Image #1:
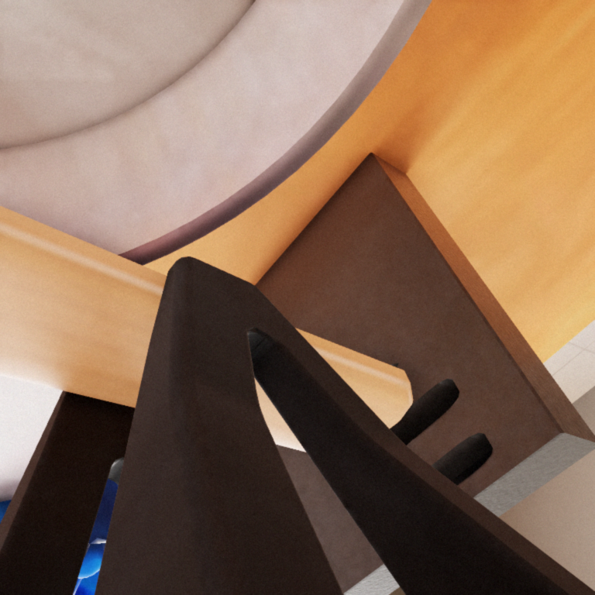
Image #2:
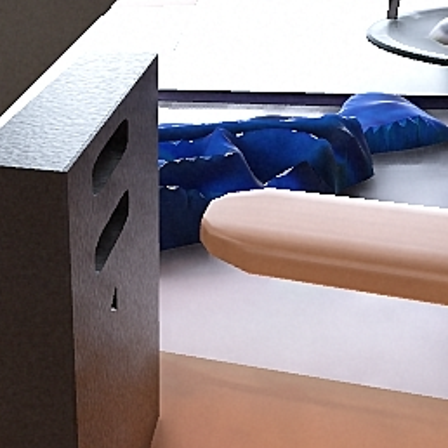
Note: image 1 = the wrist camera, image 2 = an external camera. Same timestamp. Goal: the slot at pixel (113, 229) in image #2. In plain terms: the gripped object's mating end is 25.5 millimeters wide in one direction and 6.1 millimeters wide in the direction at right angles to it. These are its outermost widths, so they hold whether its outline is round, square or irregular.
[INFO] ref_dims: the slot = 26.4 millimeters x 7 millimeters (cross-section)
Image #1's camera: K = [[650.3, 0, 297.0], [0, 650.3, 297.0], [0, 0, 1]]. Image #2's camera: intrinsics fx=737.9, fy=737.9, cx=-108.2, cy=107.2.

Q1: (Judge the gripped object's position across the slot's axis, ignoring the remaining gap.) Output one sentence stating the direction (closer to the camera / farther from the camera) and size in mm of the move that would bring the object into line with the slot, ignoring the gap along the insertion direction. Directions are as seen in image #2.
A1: Move it 4 mm farther from the camera.
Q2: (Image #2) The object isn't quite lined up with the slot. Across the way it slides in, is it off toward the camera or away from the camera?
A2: toward
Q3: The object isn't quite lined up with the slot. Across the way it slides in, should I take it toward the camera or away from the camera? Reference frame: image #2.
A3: away
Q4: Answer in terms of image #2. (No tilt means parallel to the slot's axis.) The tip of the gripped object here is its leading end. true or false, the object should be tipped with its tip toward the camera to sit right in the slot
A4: true
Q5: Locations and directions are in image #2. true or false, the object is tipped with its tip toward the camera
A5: false
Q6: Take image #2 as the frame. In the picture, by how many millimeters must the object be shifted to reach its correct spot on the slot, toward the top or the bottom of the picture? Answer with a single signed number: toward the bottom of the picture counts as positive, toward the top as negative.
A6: +3 mm
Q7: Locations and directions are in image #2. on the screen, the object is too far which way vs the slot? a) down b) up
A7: b
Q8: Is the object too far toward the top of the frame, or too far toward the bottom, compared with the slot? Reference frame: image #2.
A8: Too far toward the top
